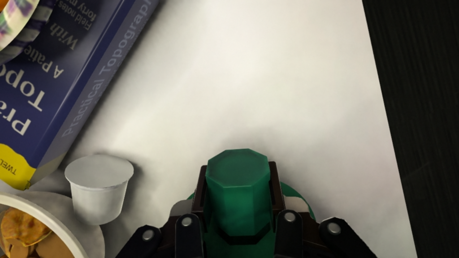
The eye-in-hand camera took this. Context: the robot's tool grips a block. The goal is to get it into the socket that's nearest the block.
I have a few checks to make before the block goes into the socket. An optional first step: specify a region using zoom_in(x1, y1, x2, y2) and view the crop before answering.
zoom_in(180, 128, 310, 258)
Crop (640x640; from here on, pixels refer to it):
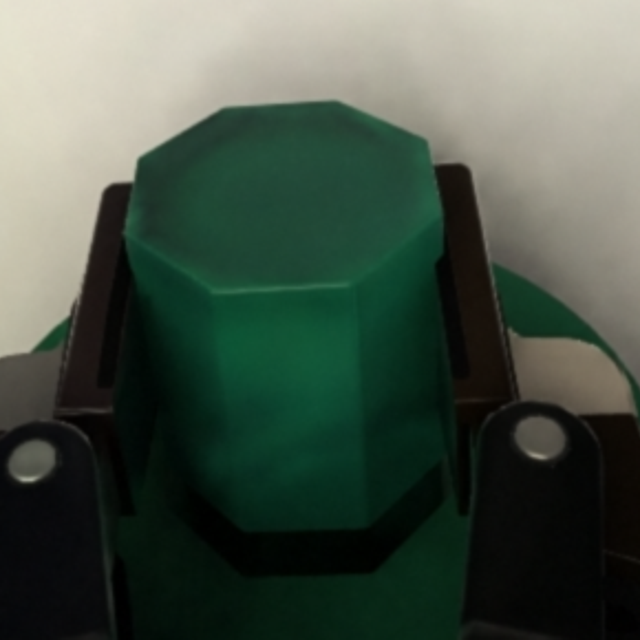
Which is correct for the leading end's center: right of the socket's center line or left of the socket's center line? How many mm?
0 mm
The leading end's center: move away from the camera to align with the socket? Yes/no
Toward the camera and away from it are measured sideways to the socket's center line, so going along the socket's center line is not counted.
No
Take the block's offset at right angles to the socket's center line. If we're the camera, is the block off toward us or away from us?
away from us
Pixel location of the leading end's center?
[303, 416]
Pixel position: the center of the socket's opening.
[304, 449]
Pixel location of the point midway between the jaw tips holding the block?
[291, 220]
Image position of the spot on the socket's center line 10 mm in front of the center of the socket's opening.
[298, 396]
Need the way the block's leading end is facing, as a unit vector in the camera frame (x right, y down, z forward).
[0.10, 0.89, 0.45]
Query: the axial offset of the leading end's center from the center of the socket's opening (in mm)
3 mm
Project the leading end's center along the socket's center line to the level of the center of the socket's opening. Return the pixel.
[304, 432]
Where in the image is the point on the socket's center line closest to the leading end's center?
[302, 433]
